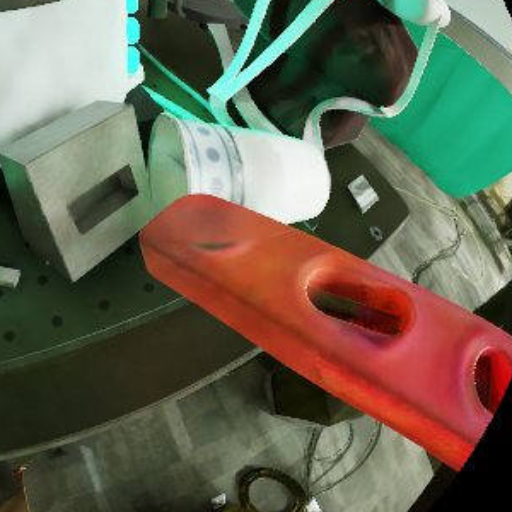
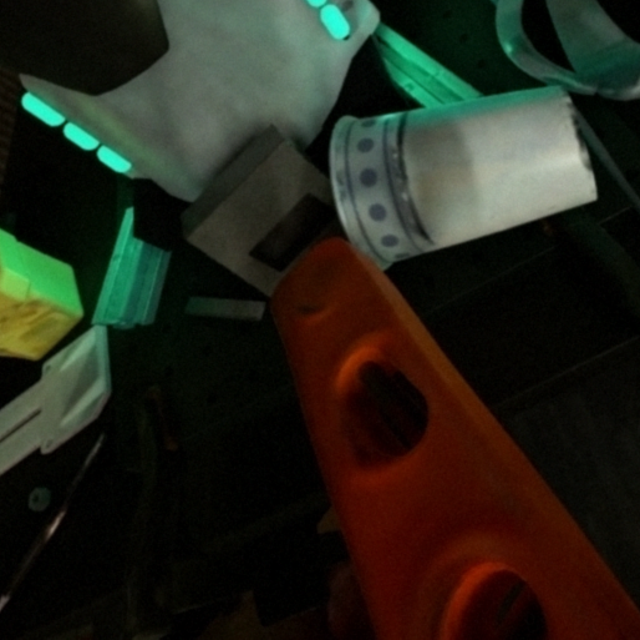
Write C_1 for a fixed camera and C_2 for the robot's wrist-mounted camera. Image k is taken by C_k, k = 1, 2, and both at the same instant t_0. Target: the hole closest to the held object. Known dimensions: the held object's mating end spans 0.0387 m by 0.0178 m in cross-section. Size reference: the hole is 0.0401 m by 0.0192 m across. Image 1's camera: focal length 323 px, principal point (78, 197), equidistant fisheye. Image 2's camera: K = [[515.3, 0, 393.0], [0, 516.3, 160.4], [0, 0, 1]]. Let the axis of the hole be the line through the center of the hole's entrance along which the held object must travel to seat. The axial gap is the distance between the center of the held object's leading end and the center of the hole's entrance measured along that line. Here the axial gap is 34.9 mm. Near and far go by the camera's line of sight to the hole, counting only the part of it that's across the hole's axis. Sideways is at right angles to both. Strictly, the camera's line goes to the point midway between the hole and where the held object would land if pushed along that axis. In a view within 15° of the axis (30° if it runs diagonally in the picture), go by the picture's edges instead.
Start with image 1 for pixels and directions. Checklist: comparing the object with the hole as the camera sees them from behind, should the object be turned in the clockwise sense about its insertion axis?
No
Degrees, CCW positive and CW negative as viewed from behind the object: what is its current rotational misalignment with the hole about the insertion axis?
-2°
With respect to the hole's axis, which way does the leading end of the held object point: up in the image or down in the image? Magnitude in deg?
up, 1 degree
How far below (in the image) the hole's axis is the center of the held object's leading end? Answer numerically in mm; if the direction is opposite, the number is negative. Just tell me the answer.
-0.6
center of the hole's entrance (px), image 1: (105, 199)
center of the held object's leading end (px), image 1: (164, 225)
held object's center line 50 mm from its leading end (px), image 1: (280, 285)
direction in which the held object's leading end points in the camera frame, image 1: [-0.58, -0.33, 0.75]
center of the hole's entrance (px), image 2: (294, 233)
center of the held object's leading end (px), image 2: (315, 270)
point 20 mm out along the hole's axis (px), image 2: (305, 253)
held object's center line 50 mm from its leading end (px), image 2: (359, 353)
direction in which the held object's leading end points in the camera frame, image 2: [-0.40, -0.34, 0.85]
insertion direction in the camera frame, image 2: [-0.40, -0.31, 0.86]
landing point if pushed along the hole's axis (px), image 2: (294, 231)
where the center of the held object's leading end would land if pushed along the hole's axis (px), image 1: (106, 197)
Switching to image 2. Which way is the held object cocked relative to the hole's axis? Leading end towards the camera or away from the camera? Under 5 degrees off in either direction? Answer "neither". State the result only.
neither
